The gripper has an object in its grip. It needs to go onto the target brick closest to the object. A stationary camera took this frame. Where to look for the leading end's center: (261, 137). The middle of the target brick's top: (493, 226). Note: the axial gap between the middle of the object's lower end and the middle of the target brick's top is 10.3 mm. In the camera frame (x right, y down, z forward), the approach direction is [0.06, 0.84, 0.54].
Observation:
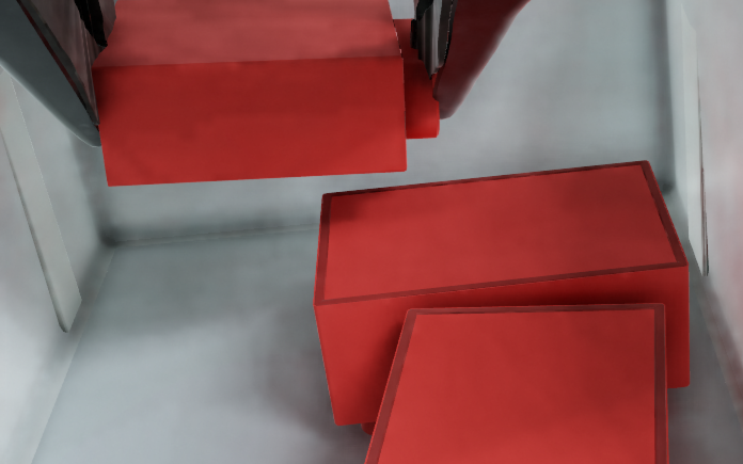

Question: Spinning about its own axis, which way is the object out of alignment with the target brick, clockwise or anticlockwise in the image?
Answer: It's out anticlockwise.
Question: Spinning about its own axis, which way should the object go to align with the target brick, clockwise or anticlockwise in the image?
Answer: It should go clockwise.
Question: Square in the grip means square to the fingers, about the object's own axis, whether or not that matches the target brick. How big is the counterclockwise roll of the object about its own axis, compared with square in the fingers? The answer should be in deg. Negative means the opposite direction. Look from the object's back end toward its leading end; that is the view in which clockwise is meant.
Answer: -0.7
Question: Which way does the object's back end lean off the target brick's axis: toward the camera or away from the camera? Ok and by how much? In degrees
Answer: away, 3.1 degrees
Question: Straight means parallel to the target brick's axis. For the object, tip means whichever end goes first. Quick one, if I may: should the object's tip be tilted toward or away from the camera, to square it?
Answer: Away
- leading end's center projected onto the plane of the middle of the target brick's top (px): (274, 202)
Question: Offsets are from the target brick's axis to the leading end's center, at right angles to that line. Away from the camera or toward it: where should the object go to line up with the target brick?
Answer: Toward it
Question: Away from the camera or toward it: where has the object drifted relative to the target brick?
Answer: Away from it
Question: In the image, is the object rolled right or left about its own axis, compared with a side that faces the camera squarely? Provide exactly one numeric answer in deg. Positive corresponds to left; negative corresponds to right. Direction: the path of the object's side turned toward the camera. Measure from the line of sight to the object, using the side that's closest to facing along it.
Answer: +2.7
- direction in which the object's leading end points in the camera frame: [-0.01, 0.88, 0.48]
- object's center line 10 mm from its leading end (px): (255, 68)
